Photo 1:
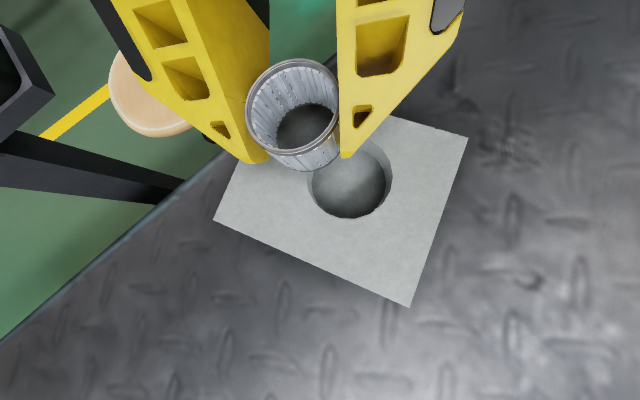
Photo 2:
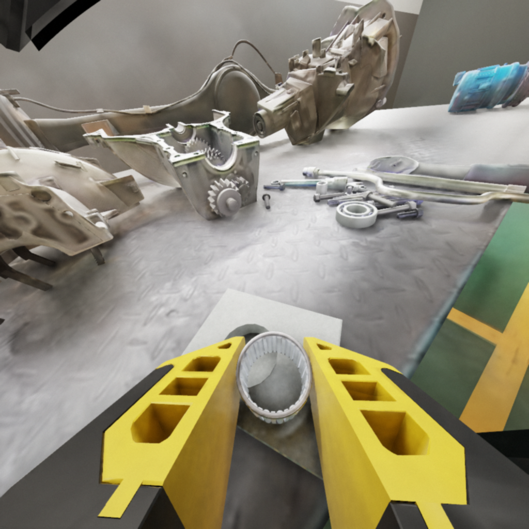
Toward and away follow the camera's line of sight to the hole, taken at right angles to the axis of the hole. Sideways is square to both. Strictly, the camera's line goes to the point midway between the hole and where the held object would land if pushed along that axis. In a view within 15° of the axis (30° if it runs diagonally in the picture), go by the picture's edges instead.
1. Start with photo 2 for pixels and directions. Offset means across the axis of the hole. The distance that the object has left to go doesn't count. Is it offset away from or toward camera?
Toward
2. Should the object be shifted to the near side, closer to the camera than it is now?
No
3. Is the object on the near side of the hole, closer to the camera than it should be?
Yes
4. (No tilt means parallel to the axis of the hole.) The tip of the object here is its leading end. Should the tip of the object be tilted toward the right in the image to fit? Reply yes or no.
yes
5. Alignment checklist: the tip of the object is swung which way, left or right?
left
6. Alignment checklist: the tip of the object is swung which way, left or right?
left
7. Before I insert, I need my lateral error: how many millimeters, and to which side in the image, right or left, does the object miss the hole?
6.5 mm, right
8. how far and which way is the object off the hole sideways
6.5 mm right
